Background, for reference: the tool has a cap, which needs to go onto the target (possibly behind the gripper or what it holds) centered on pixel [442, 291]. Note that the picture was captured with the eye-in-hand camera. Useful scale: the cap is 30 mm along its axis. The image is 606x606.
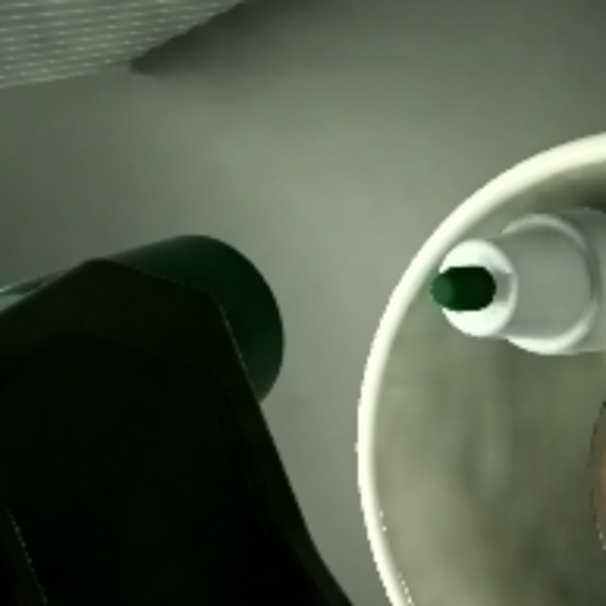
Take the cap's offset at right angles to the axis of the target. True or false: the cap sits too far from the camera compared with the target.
False

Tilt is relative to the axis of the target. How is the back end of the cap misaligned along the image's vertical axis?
Tilted down

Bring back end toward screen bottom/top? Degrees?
Toward screen top, 7°

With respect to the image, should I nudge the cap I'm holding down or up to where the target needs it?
down

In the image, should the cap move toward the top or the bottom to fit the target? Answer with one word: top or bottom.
bottom

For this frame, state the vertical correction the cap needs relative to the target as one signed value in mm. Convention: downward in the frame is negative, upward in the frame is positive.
-2.3 mm
